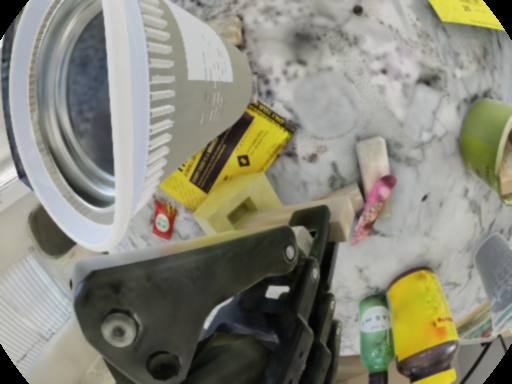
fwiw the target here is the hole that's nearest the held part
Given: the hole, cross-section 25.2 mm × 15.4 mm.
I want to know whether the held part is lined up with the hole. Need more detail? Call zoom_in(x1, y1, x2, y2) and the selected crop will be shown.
zoom_in(210, 140, 380, 310)
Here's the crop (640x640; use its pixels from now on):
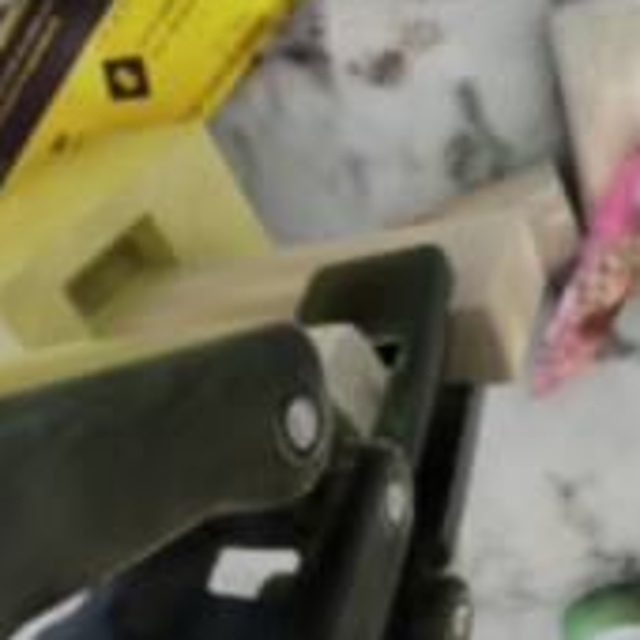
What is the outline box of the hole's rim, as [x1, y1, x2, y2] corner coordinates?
[58, 210, 183, 345]
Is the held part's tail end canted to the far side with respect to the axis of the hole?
yes
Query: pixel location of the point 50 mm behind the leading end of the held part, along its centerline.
x=371, y=309
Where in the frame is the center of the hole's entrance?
x=124, y=277
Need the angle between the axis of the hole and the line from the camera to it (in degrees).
30.4°
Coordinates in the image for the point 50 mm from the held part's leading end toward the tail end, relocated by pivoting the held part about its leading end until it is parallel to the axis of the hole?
x=332, y=370
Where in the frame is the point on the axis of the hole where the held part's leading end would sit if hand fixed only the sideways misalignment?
x=137, y=279
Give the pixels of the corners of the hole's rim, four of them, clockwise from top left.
x=58, y=286, x=147, y=210, x=183, y=268, x=100, y=345
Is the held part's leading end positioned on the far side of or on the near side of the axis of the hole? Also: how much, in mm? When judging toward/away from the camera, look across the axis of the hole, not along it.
far side, 6 mm
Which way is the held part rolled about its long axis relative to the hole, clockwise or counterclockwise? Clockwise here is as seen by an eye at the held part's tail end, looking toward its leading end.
clockwise
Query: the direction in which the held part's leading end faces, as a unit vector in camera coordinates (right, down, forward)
[-0.71, 0.18, 0.68]
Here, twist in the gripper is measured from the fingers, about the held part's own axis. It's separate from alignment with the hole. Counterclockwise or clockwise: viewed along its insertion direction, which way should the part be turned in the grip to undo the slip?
It should be turned counterclockwise in the grip.
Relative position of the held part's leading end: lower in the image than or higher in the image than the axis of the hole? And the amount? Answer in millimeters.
lower, 9 mm
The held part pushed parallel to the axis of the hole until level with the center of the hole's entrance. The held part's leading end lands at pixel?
x=141, y=326
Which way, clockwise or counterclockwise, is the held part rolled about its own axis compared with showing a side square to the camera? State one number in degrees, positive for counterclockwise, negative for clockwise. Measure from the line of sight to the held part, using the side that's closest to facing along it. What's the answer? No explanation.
34.6
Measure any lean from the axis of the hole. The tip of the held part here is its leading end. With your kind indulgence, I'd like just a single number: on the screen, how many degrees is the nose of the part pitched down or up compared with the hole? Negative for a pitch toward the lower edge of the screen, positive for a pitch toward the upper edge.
-12.1°
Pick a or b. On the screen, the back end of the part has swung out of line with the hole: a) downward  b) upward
b
